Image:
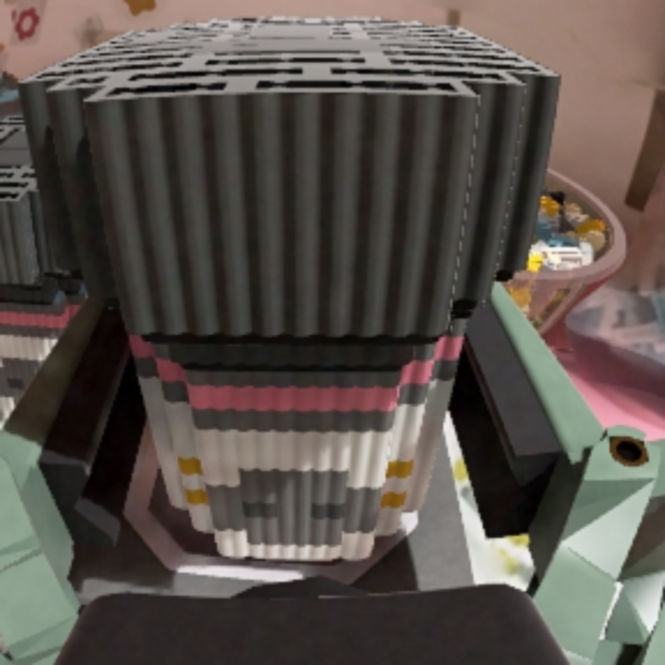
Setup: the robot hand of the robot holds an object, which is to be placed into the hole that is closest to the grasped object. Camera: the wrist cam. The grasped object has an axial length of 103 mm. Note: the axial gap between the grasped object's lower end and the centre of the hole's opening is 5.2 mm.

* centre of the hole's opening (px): (268, 467)
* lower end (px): (297, 475)
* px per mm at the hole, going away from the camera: 2.9
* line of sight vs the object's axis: 41°
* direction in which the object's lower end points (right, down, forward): [0.03, 0.87, 0.49]
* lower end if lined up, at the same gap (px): (269, 454)
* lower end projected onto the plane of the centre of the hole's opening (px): (295, 487)
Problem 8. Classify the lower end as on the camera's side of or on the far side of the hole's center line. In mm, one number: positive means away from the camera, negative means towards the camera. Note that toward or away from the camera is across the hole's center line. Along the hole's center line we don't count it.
-6.0
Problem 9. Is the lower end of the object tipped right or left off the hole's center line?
right
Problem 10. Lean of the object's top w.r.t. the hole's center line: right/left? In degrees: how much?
6° left
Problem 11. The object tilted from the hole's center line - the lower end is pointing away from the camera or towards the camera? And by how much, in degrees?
1° towards
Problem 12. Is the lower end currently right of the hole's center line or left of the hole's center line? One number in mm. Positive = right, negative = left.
7.7
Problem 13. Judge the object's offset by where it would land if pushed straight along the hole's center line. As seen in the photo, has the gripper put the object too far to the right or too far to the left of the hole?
It has put it too far to the right.
